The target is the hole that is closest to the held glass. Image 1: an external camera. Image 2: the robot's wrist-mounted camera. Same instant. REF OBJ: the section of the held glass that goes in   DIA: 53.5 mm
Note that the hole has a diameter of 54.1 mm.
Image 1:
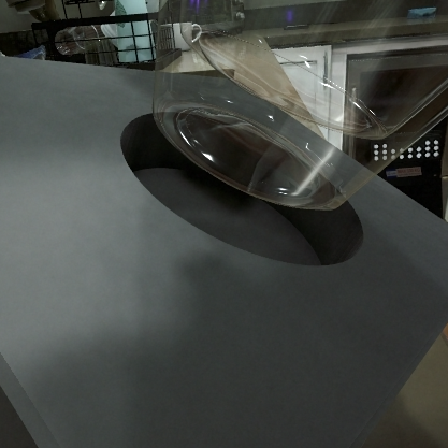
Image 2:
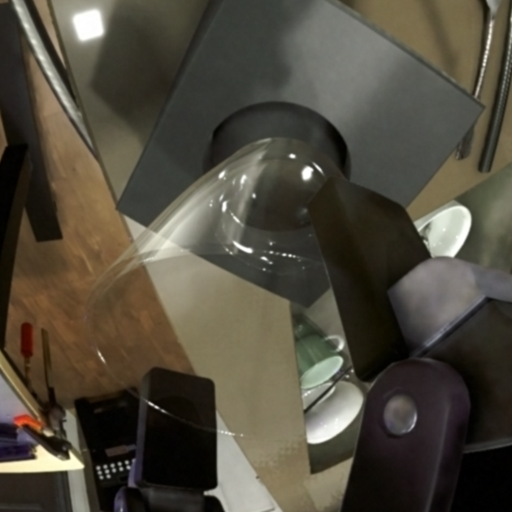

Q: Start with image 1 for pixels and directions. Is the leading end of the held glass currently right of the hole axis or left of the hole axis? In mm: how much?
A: Left, 1.9 mm

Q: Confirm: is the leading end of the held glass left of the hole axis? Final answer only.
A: Yes

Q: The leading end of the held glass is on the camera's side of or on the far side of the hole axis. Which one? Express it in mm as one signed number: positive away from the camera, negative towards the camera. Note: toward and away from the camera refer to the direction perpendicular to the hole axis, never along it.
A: 6.8

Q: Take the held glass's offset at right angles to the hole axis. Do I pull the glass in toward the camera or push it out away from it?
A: Pull it in toward the camera, 6.8 mm.

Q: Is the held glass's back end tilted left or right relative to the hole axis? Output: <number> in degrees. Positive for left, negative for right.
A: -1.0

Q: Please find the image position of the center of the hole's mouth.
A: (247, 176)

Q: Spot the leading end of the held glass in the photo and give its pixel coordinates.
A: (250, 151)

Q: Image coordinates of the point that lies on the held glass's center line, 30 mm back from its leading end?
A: (320, 13)

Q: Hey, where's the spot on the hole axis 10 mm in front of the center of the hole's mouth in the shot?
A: (268, 134)

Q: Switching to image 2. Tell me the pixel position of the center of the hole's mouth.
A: (276, 172)

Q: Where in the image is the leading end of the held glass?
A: (280, 192)

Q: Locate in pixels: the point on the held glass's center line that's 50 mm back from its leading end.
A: (264, 293)

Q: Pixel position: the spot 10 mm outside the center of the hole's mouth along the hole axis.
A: (274, 186)

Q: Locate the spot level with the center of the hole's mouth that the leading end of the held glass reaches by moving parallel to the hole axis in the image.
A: (280, 188)

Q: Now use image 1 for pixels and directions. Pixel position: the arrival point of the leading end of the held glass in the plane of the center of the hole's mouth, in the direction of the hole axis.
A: (245, 161)

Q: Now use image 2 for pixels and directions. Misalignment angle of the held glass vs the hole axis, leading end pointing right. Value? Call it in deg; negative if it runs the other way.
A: 0.9

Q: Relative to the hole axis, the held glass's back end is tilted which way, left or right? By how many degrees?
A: Left, 0.9°
